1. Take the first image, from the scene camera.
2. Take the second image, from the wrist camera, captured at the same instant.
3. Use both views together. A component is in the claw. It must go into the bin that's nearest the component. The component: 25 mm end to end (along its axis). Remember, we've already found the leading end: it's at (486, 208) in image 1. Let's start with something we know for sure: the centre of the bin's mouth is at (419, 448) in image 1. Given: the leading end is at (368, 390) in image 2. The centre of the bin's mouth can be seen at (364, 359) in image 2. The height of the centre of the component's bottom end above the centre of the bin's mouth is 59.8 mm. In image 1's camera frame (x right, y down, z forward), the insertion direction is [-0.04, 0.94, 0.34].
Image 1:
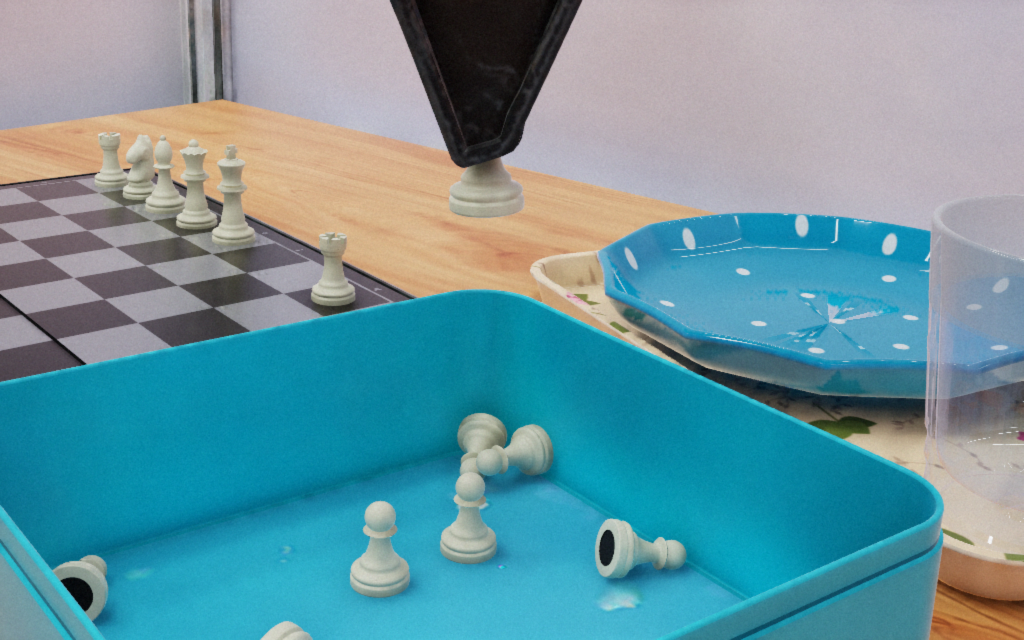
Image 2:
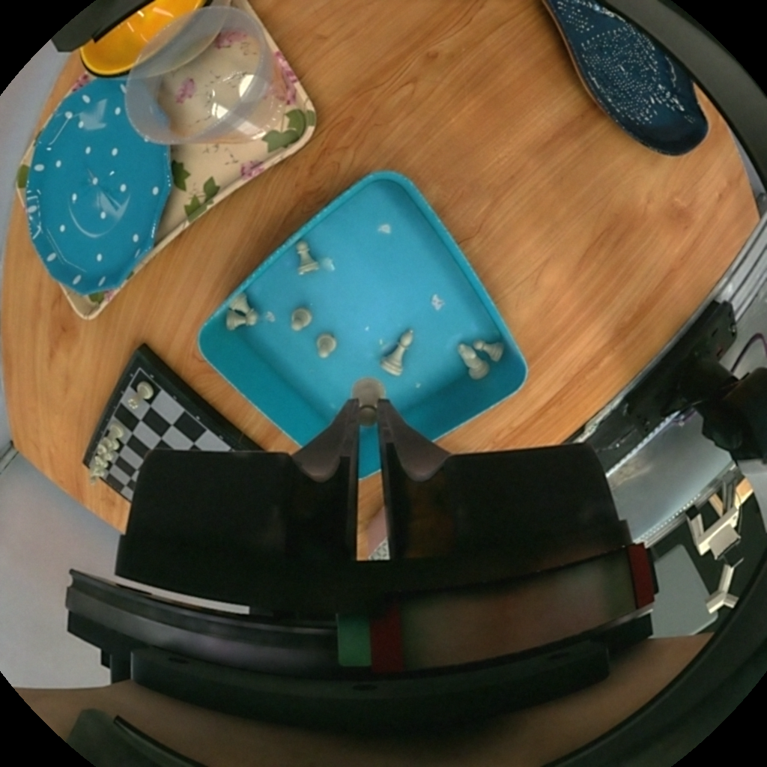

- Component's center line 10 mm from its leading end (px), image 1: (485, 163)
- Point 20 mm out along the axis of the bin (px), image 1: (420, 369)
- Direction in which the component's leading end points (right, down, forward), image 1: [0.02, 0.94, 0.33]
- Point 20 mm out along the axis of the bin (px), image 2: (363, 374)
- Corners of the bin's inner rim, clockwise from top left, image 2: (190, 342), (392, 161), (533, 380), (349, 485)
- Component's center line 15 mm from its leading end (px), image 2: (367, 410)
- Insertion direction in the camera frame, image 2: [-0.02, -0.52, 0.85]
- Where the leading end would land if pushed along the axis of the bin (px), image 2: (370, 340)
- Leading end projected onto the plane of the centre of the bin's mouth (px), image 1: (478, 458)

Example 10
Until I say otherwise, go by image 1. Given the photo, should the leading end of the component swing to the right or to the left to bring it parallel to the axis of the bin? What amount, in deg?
3° left

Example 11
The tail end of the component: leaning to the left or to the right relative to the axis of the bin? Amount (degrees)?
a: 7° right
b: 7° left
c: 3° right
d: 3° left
d

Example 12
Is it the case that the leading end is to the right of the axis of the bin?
Yes

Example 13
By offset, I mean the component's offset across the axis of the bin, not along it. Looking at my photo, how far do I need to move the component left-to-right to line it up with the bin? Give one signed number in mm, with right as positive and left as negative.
-13.8 mm

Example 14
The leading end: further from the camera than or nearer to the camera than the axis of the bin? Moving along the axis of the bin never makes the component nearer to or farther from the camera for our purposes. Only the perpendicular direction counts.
Nearer

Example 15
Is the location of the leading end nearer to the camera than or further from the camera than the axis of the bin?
Nearer
